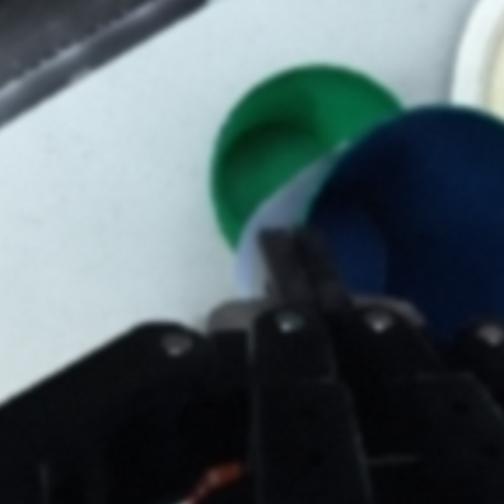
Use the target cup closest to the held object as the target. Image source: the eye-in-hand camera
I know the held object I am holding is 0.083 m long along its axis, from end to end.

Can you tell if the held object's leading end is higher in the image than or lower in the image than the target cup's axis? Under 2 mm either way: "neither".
Lower
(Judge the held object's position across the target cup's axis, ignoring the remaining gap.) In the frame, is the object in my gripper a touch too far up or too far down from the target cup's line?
down
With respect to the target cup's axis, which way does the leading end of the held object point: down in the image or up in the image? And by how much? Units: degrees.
Down, 5°
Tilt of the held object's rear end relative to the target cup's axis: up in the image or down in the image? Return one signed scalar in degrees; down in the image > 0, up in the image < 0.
-5
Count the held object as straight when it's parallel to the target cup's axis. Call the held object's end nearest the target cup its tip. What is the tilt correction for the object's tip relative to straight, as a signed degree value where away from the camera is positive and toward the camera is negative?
+6°
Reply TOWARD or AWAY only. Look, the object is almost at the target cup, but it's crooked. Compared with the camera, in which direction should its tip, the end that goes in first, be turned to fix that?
AWAY
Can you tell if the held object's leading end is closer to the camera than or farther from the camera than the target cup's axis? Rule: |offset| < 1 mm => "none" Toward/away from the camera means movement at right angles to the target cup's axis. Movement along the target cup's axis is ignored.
Closer
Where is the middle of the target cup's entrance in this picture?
(324, 180)
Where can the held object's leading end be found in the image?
(313, 266)
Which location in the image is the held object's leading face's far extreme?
(385, 282)
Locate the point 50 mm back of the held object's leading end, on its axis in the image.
(386, 276)
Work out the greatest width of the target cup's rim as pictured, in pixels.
223 px
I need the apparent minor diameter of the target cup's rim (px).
212 px
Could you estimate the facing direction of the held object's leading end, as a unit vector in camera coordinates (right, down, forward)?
[-0.15, 0.00, 0.99]
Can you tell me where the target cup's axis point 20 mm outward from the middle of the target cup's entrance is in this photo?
(341, 181)
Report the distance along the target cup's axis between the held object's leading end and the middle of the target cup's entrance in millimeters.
Can't tell exactly from this far: roughly 18 to 47 mm. A closer look would settle it.
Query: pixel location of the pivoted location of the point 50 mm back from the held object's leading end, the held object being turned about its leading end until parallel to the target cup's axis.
(365, 289)
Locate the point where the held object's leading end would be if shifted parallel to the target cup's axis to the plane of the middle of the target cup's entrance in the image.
(295, 258)
